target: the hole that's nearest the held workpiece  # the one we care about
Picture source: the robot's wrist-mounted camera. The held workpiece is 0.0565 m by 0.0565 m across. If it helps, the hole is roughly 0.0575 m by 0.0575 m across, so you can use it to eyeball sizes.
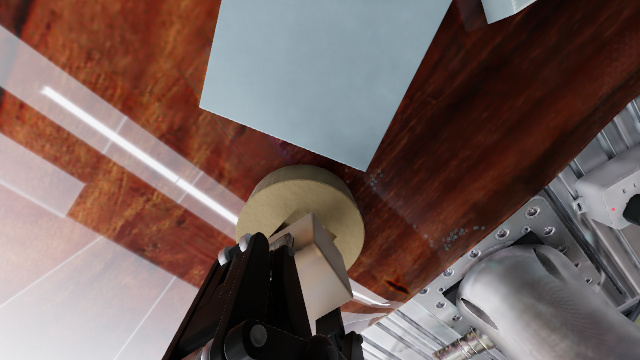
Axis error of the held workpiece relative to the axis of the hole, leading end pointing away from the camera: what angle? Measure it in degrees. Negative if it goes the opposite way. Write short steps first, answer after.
Leading end at (303, 248)
50 mm back along its center line: (302, 282)
If it were straight, that would be at (302, 290)
The difference has a component of 7.5 px toward the camera
At about 0.99 px/mm, that's 7.5 / 0.99 = 7.6 mm
Its rear end leans asin(7.6 / 50) = 9° that way, so its leading end points away from the camera
Answer: 9
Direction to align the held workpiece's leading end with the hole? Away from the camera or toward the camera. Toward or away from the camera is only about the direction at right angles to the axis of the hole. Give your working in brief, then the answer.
Leading end at (303, 248), hole at (301, 239)
Gap along the axis ≈ 26.4 mm
Pushed straight in, it lands at (304, 232)
Its miss has a component of 6.8 px toward the camera
Scale that way ≈ 0.76 px/mm
Offset = 6.8 / 0.76 = 8.9 mm
Answer: Away
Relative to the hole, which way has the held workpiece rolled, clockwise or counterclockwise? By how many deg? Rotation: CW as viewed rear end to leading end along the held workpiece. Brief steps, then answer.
Across its leading end, its midline runs from (279, 262) to (328, 233)
Matched to the hole, that would run from (285, 268) to (322, 227)
So it's rolled about 17° clockwise
Answer: Clockwise, 17°
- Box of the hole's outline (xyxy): [264, 206, 337, 268]
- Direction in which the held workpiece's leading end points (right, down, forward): [-0.06, -0.22, 0.97]
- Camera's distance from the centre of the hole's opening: 25.5 cm
